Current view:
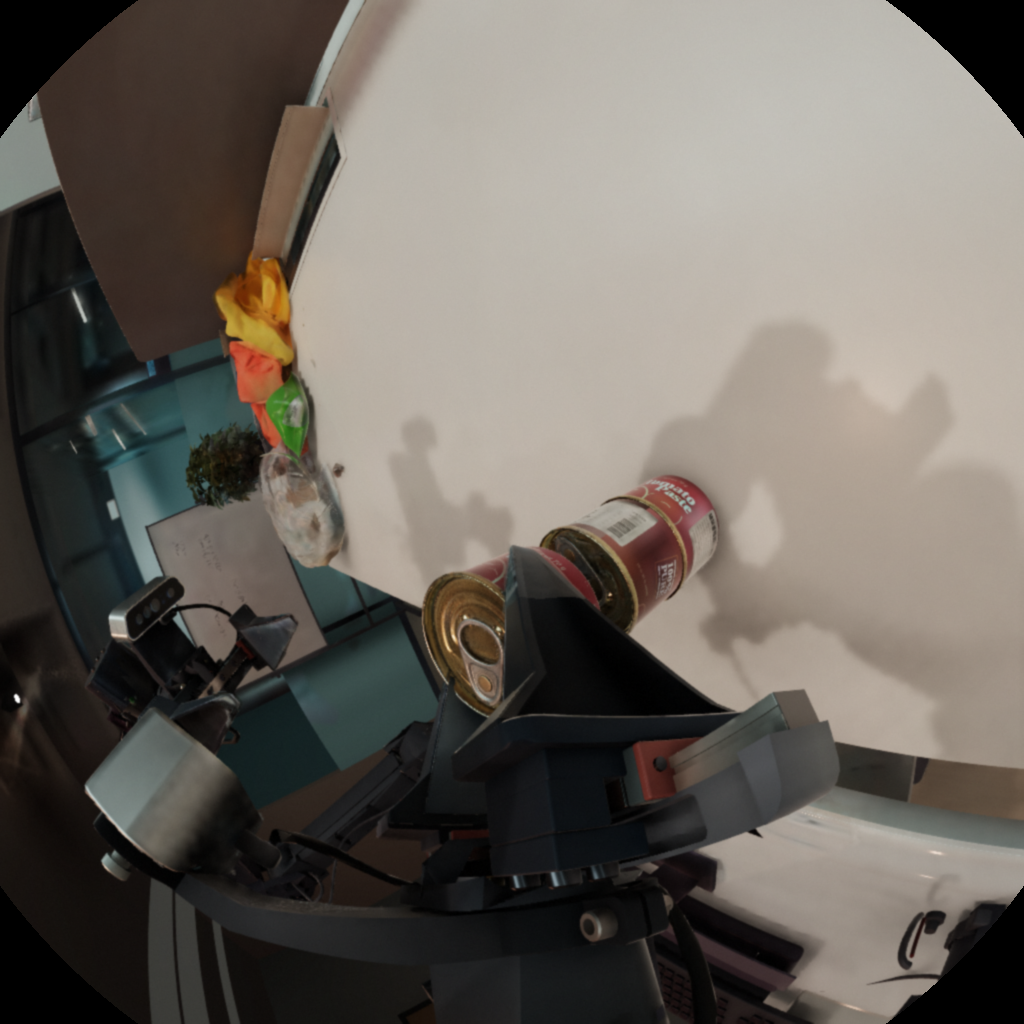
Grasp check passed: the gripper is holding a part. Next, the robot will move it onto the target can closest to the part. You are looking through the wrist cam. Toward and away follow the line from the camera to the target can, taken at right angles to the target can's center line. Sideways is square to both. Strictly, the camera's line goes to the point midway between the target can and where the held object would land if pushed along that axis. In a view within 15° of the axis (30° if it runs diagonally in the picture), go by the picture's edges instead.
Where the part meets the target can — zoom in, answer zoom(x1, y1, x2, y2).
zoom(380, 490, 640, 750)
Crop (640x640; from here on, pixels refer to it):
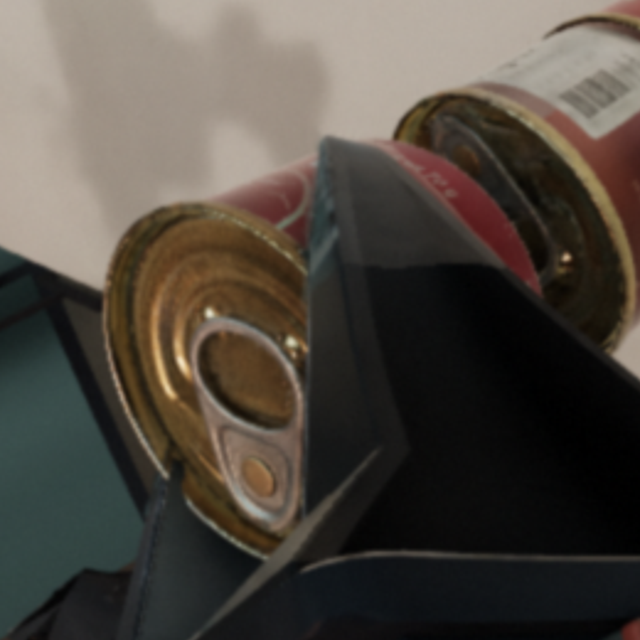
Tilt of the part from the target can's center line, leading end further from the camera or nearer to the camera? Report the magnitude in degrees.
further, 16°
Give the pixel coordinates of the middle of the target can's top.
(495, 243)
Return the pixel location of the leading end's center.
(409, 297)
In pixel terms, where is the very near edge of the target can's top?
(586, 182)
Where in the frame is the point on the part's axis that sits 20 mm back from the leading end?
(327, 348)
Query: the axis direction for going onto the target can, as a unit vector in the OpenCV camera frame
[0.76, -0.35, 0.54]
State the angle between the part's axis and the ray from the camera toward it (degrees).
44°
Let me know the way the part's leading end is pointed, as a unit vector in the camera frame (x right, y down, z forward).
[0.65, -0.20, 0.73]
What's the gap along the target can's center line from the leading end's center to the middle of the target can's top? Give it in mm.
20 mm
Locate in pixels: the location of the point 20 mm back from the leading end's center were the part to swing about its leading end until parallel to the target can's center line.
(311, 360)
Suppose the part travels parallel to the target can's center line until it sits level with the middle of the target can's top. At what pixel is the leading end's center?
(494, 241)
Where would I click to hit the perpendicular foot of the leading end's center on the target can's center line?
(411, 300)
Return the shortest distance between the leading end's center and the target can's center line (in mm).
1 mm
